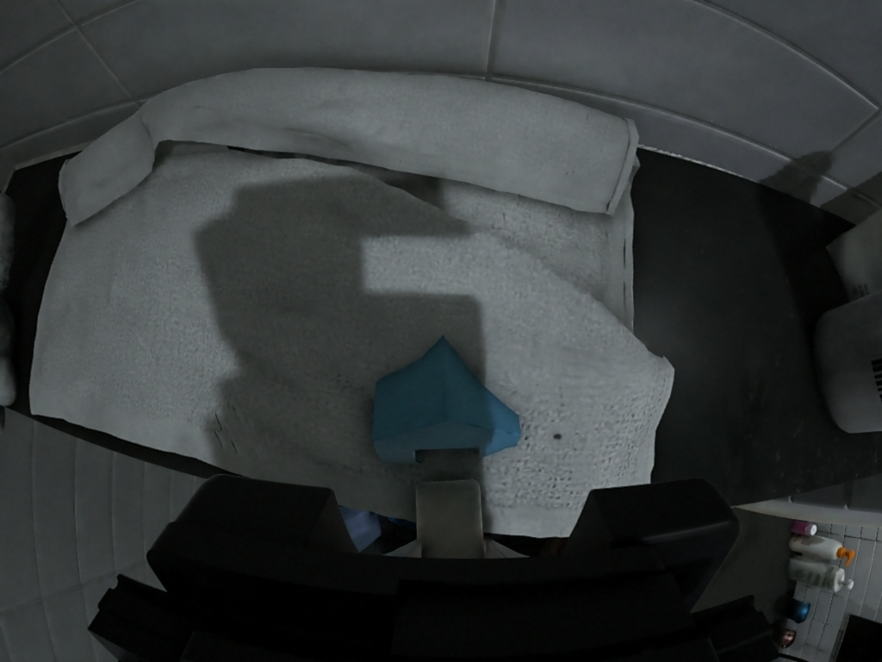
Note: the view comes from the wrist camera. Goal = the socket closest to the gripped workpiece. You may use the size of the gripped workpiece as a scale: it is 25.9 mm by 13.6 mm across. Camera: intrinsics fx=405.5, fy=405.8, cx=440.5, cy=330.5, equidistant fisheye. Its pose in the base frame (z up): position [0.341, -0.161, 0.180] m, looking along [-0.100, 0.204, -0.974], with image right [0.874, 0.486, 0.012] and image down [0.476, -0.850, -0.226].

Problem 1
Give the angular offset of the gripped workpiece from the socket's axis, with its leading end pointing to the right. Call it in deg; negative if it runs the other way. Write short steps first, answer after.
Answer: Leading end at [448, 484]
30 mm back along its center line: [451, 554]
If it were straight, that would be at [451, 554]
The difference has a component of 0.0 px to the right
At about 2.58 px/mm, that's 0.0 / 2.58 = 0.0 mm
Its back end leans asin(0.0 / 30) = 0° that way
So: 0
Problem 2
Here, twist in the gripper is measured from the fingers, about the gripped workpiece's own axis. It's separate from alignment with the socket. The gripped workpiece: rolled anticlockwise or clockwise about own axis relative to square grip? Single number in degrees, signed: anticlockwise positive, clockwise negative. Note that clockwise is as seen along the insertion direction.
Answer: +7
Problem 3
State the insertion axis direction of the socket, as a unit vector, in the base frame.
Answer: [-0.46, 0.77, -0.44]
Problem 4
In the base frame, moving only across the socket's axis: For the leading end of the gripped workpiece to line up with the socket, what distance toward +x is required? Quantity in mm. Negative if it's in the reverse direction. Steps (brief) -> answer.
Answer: Move to the right ≈ 0.0 mm, along [0.85, 0.52, 0.02]
Move further from the camera ≈ -3.3 mm, along [0.25, -0.37, -0.90]
x: 0.0 × 0.85 + -3.3 × 0.25 = -0.8 mm
So: -0.8
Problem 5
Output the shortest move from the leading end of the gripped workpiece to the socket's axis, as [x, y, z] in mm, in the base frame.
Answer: [-0.9, 1.2, 3.0]
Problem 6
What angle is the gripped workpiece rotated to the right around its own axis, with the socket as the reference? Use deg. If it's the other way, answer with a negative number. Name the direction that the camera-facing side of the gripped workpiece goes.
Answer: -7
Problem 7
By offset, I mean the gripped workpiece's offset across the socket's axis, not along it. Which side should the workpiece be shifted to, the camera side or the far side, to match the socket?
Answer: The camera side, 3.3 mm.
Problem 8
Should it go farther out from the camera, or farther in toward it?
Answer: Farther in toward the camera, 3.3 mm.
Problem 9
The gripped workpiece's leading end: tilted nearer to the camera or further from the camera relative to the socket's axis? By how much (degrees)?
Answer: 0 degrees
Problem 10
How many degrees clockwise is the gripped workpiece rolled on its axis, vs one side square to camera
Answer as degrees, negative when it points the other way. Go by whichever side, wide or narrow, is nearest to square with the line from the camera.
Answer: -6
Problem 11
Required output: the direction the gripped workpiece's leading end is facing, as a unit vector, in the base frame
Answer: [-0.46, 0.77, -0.44]
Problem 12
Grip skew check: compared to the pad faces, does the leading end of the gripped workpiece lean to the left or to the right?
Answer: Left
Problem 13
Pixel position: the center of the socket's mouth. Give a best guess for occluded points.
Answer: [447, 455]
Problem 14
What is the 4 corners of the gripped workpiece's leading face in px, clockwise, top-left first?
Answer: [416, 481], [477, 477], [478, 485], [421, 490]
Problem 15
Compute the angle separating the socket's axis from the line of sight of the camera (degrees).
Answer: 68 degrees
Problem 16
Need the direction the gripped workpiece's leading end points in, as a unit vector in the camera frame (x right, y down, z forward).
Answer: [-0.03, -0.77, 0.63]
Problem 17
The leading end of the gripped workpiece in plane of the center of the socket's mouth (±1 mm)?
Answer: No
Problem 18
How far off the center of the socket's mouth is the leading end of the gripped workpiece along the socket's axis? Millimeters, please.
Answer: 11.6 mm
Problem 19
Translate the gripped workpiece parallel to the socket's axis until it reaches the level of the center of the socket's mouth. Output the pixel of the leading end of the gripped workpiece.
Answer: [447, 458]
